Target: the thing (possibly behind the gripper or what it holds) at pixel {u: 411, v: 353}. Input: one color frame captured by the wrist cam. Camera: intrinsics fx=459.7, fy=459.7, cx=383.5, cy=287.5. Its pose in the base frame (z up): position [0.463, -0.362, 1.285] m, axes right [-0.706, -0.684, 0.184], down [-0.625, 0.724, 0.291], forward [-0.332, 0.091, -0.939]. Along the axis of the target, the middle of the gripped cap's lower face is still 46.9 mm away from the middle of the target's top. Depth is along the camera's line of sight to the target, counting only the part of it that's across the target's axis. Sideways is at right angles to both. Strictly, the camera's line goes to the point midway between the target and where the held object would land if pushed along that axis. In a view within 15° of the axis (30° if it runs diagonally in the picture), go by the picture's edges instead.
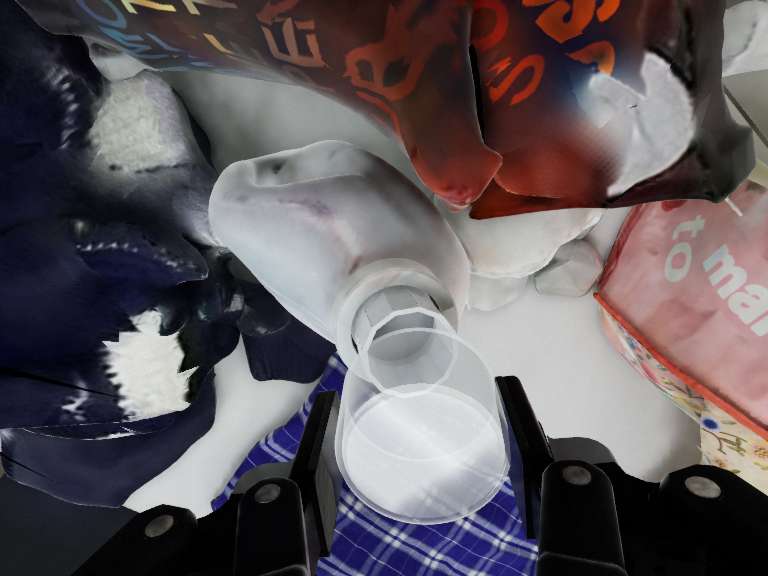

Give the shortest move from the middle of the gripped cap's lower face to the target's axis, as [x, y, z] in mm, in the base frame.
[-12.4, -0.4, 0.0]
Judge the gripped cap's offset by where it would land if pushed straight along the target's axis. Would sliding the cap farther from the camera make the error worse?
No
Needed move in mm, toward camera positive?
-11.5 mm
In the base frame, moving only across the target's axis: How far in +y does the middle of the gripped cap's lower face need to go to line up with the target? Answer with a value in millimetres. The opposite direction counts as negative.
-0.4
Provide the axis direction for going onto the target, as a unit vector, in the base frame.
[0.00, 0.00, -1.00]
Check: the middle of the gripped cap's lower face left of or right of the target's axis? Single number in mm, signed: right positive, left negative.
-4.6
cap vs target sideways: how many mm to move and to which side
4.6 mm, right
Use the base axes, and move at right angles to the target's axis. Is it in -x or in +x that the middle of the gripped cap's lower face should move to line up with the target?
-x
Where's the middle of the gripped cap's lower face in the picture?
(419, 398)
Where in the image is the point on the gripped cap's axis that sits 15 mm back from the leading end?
(420, 429)
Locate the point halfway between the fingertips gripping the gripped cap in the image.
(420, 410)
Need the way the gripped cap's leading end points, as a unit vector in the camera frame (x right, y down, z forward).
[0.05, -0.33, 0.94]
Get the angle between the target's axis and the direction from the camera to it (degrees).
29
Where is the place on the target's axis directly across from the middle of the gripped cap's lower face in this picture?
(447, 419)
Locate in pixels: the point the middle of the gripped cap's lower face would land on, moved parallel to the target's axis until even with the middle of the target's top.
(388, 336)
